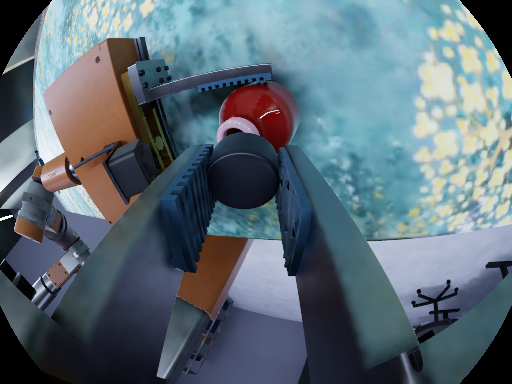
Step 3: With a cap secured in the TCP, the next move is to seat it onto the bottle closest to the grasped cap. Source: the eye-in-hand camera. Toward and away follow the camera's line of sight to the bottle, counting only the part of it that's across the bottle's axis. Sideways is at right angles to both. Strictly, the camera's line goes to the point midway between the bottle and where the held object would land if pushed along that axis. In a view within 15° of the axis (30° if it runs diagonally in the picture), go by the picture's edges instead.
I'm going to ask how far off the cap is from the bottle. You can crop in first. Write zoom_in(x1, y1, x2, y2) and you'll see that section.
zoom_in(180, 70, 330, 220)
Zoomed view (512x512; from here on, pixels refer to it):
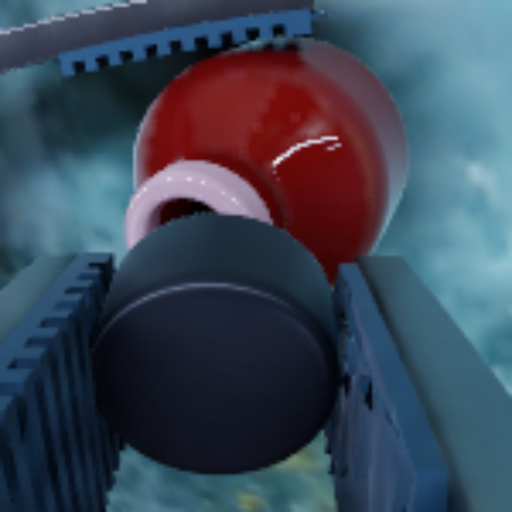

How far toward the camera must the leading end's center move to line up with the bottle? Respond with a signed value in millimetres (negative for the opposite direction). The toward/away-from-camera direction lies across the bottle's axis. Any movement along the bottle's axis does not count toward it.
-7.7

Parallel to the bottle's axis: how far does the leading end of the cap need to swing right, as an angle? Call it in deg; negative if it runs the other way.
16

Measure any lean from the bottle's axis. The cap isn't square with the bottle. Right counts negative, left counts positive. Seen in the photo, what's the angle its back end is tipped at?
-16°
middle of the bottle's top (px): (188, 248)
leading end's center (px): (220, 315)
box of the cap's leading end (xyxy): [109, 211, 332, 401]
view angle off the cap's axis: 33°
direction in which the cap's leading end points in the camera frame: [0.01, -0.66, 0.75]
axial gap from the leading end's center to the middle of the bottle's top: 15.5 mm
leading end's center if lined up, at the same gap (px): (132, 302)
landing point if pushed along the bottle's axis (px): (266, 257)
